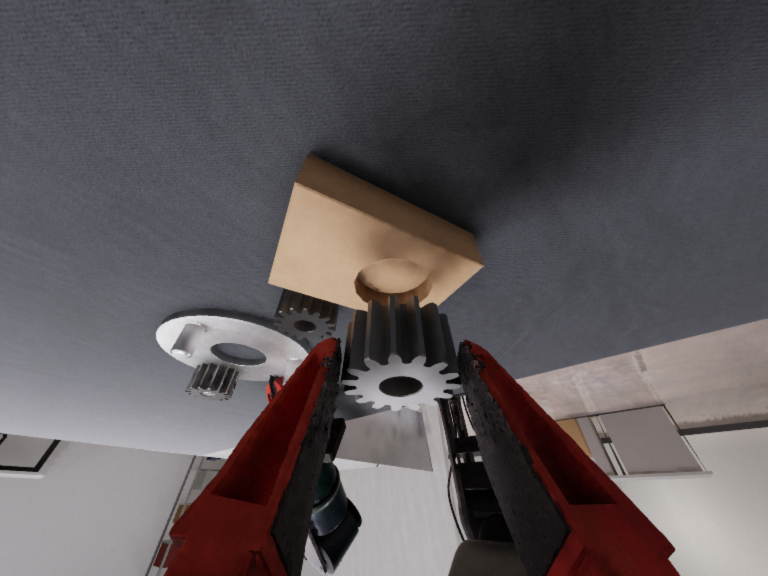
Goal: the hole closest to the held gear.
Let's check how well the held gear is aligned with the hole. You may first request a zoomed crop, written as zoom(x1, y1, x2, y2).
zoom(270, 140, 570, 440)
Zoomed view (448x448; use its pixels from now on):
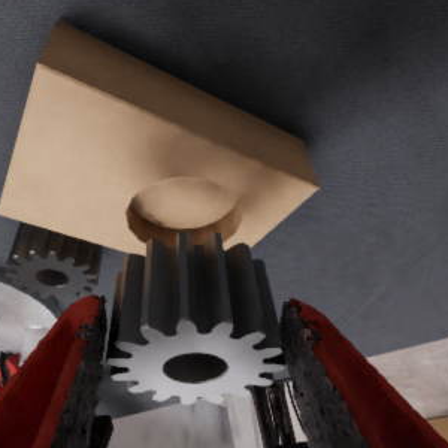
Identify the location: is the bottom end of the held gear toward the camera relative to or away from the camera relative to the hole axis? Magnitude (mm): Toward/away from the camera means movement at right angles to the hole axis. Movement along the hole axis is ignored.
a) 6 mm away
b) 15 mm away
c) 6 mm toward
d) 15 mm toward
d
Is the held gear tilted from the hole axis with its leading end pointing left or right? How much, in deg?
0°
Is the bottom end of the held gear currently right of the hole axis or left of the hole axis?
Right
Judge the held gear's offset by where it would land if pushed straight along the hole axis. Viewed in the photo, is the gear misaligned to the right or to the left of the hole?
Right
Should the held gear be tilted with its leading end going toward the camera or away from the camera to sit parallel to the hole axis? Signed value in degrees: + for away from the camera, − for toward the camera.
-6
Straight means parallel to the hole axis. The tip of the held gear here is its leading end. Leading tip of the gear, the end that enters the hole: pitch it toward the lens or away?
Toward the lens
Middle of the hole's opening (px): (184, 219)
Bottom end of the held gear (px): (191, 282)
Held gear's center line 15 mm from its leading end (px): (193, 329)
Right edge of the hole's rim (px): (242, 217)
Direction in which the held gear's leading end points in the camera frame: [0.01, -0.68, 0.73]
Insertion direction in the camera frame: [0.01, -0.76, 0.65]
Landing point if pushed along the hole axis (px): (188, 191)
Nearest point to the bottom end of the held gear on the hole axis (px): (186, 307)
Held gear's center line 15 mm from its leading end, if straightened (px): (193, 332)
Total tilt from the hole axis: 6°
